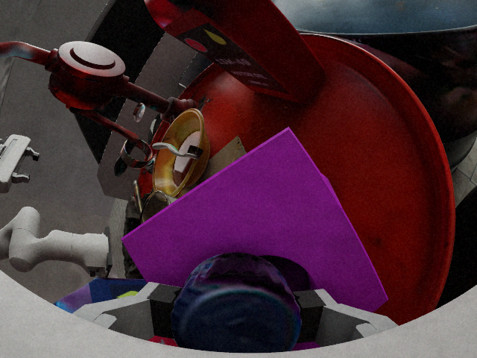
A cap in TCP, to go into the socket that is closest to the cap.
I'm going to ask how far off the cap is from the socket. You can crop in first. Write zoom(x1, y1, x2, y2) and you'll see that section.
zoom(70, 98, 330, 358)
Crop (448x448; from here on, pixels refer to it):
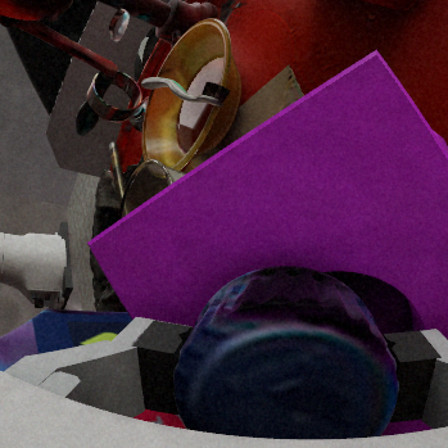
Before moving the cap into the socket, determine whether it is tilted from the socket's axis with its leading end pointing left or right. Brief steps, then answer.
Leading end at (285, 353)
20 mm back along its center line: (286, 390)
If it were straight, that would be at (277, 395)
The difference has a component of 7.9 px right
At about 4.79 px/mm, that's 7.9 / 4.79 = 1.6 mm
Its back end leans asin(1.6 / 20) = 5° that way, so its leading end points left
Final answer: Left
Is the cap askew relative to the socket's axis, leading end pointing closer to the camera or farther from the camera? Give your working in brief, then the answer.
If it were straight, the cap would be seen about 29° from end-on
It's seen about 25° from end-on
Its back end leans 29 - 25 = 4° closer to the camera, so its leading end points farther from the camera
Final answer: Farther
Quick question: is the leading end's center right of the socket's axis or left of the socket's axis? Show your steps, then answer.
Leading end at (285, 353), socket at (334, 358)
Gap along the axis ≈ 3.3 mm
Pushed straight in, it lands at (286, 347)
Its miss has a component of 48.2 px left
Scale that way ≈ 3.73 px/mm
Offset = 48.2 / 3.73 = 12.9 mm
Final answer: Left
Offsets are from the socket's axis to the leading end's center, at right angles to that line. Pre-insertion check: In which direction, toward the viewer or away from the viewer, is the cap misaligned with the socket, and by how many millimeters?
Toward the viewer, 3.0 mm
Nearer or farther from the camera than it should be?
nearer
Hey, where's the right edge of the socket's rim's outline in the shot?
(425, 353)
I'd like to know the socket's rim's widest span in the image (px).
186 px
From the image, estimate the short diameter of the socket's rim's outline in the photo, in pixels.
154 px
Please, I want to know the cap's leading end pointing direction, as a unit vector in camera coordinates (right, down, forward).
[-0.01, 0.16, 0.99]
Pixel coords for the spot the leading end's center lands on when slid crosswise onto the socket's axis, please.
(335, 363)
